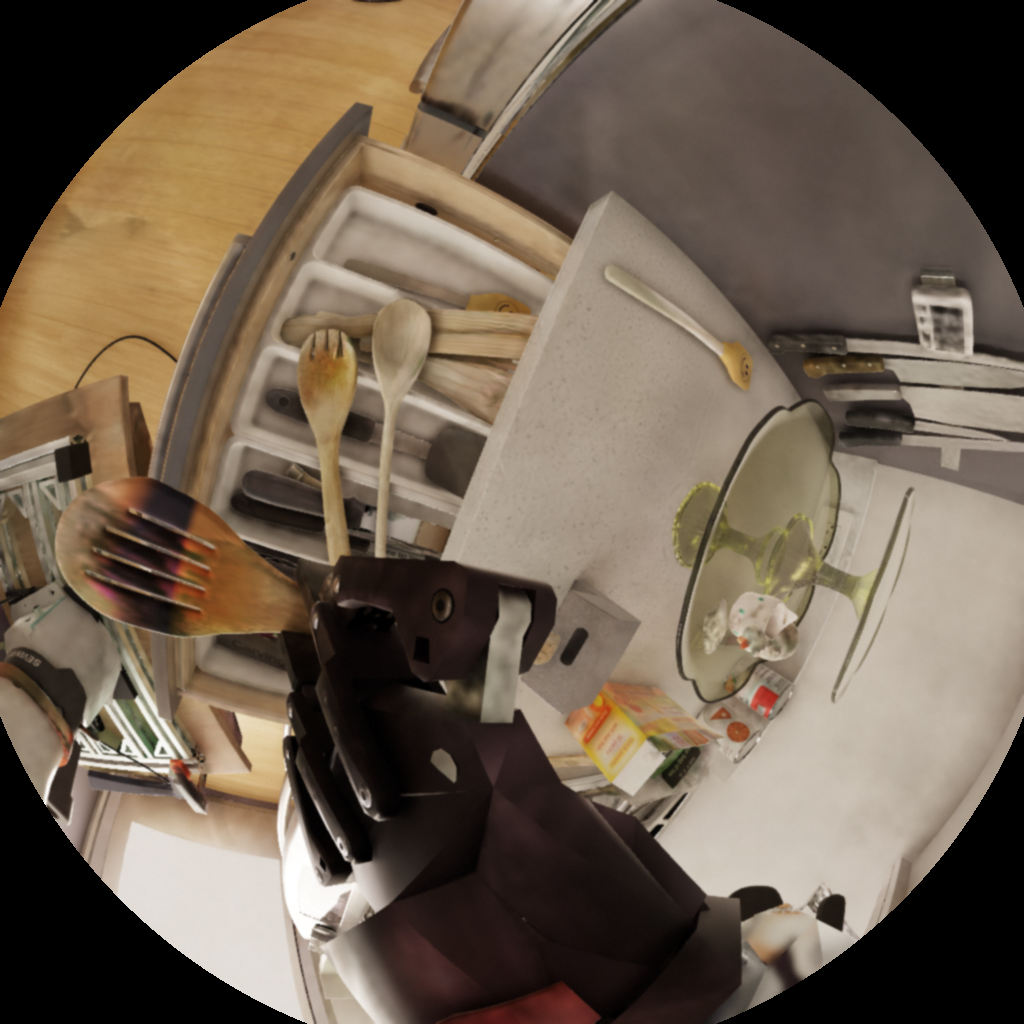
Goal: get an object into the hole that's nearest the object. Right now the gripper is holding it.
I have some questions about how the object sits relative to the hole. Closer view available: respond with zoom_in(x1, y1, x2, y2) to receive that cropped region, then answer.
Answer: zoom_in(510, 600, 610, 700)
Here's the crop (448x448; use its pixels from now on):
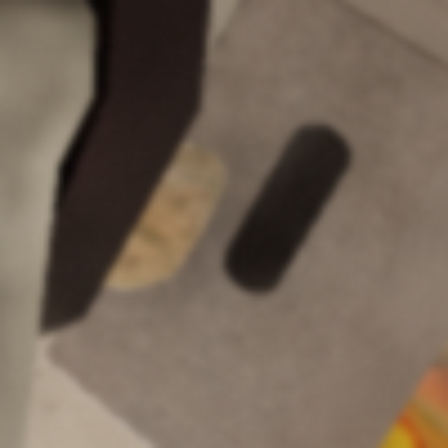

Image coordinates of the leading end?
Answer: (199, 220)

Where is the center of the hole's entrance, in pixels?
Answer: (285, 209)

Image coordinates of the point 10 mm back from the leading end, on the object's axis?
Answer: (159, 217)

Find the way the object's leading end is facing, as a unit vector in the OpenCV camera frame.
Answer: [0.68, 0.32, 0.66]

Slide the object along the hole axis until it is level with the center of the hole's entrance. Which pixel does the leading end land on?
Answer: (244, 218)

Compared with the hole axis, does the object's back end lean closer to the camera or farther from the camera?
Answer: farther

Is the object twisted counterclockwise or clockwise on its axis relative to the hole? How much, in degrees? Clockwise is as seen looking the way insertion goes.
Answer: 0°

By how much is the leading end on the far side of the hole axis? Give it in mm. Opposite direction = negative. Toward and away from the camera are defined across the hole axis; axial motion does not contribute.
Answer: 7.7

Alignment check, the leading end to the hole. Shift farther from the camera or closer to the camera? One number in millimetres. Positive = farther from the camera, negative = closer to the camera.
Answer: -7.7

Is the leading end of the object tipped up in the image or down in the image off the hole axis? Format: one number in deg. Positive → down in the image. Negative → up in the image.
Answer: 4
